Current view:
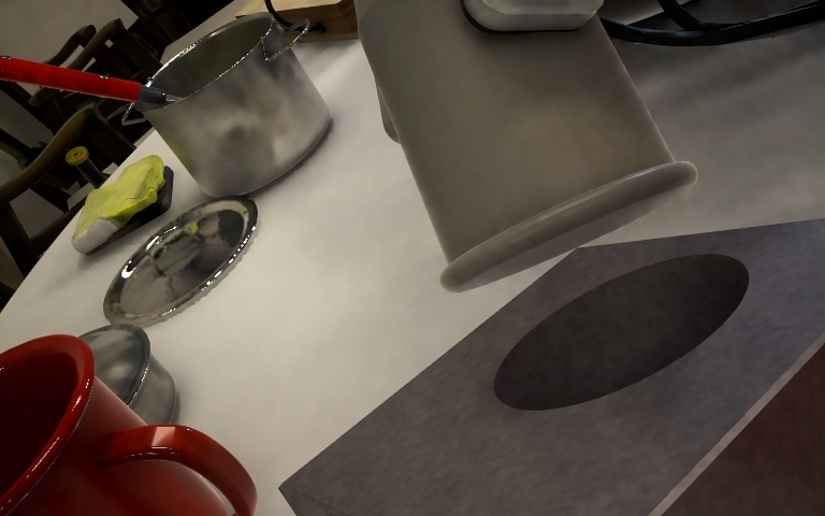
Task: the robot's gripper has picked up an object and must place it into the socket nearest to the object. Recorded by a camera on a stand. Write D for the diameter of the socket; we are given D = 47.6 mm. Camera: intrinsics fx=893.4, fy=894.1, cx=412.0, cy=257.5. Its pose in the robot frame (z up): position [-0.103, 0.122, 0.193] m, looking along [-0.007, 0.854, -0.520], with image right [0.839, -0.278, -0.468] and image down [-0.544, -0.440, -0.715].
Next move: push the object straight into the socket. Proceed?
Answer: No. Swing the object's back end 4.0 degrees left and 19.3 degrees to the near side, pivoting on its leading end. Then slide it straight in.

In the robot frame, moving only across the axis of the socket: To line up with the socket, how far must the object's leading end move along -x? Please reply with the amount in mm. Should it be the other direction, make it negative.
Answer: +0.5

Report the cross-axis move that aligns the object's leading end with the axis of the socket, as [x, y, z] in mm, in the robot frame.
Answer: [-0.5, -0.1, 0.1]

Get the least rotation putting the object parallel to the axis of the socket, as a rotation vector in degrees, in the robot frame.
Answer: [18, -7, 2]

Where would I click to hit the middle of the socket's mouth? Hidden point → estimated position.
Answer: (614, 327)

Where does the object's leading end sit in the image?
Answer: (571, 242)

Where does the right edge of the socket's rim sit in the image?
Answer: (741, 262)

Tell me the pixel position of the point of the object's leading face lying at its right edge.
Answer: (701, 185)

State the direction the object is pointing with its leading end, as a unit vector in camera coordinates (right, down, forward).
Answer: [0.39, 0.91, -0.12]

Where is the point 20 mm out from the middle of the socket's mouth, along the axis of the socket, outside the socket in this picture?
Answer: (561, 228)

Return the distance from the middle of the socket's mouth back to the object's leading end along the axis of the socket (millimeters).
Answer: 16.9

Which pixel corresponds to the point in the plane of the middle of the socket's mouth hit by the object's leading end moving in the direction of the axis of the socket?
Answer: (616, 325)

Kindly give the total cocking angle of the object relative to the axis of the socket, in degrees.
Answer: 19.7
